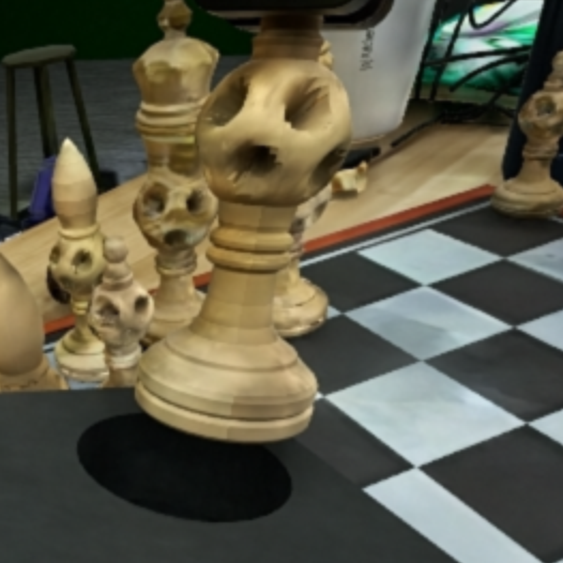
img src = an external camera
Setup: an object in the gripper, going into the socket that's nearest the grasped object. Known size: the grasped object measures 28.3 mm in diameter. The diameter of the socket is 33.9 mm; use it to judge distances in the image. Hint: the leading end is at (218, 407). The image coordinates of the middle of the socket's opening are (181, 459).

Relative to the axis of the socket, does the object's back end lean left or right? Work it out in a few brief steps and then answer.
Leading end at (218, 407)
50 mm back along its center line: (273, 82)
If it were straight, that would be at (287, 82)
The difference has a component of 13.9 px left
At about 7.54 px/mm, that's 13.9 / 7.54 = 1.8 mm
Its back end leans asin(1.8 / 50) = 2° that way, so its leading end points right
Final answer: left
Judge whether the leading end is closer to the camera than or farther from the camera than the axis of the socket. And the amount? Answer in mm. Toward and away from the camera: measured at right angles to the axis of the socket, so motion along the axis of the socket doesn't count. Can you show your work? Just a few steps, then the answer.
Leading end at (218, 407), socket at (181, 459)
Gap along the axis ≈ 6.6 mm
Pushed straight in, it lands at (211, 441)
Its miss has a component of 24.3 px farther from the camera
Scale that way ≈ 2.72 px/mm
Offset = 24.3 / 2.72 = 8.9 mm
Final answer: farther, 8.9 mm
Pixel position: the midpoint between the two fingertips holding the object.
(282, 20)
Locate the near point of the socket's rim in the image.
(167, 515)
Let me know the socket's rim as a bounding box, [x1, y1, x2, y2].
[77, 413, 292, 522]
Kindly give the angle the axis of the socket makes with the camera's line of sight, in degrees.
62 degrees
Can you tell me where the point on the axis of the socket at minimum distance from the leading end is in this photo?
(188, 423)
